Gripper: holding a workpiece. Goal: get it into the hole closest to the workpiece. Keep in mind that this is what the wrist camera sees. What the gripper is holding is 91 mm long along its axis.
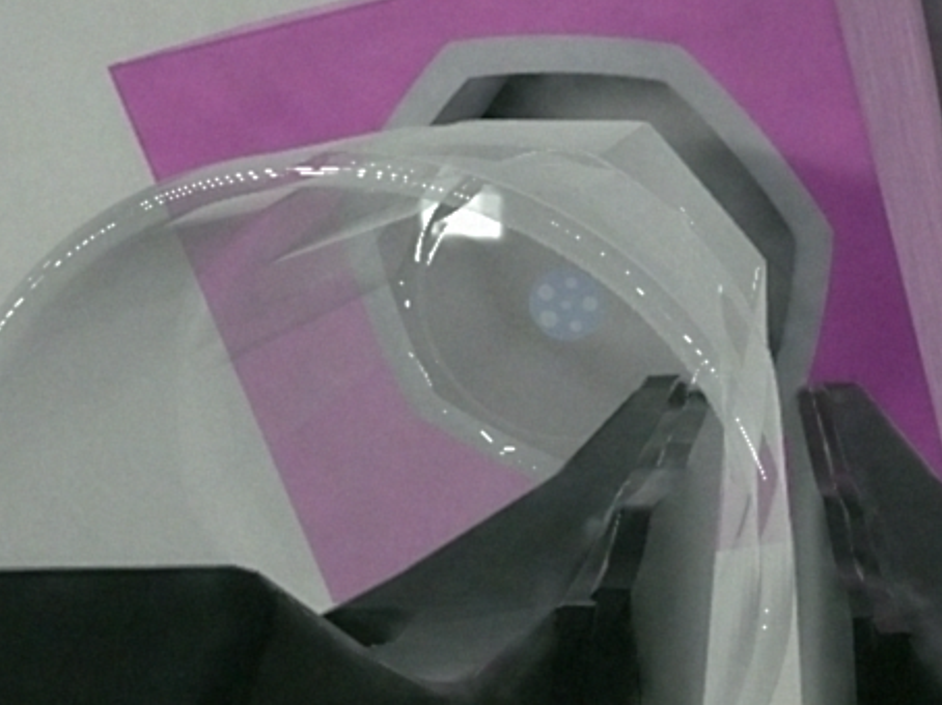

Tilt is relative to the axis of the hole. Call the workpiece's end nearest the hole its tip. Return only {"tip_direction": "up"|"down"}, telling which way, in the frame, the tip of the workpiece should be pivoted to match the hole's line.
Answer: {"tip_direction": "up"}
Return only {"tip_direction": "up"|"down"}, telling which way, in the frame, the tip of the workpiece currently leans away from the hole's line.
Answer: {"tip_direction": "down"}
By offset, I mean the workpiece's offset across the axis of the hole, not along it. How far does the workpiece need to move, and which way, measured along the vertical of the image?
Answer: 1 mm toward the top
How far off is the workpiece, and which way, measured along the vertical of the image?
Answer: 1 mm toward the bottom
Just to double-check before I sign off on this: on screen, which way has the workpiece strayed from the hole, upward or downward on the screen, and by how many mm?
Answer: Downward, 1 mm
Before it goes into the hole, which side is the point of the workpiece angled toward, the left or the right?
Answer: It's angled toward the left.
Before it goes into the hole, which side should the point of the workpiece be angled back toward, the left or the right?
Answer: It should be angled back toward the right.
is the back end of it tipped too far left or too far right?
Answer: right
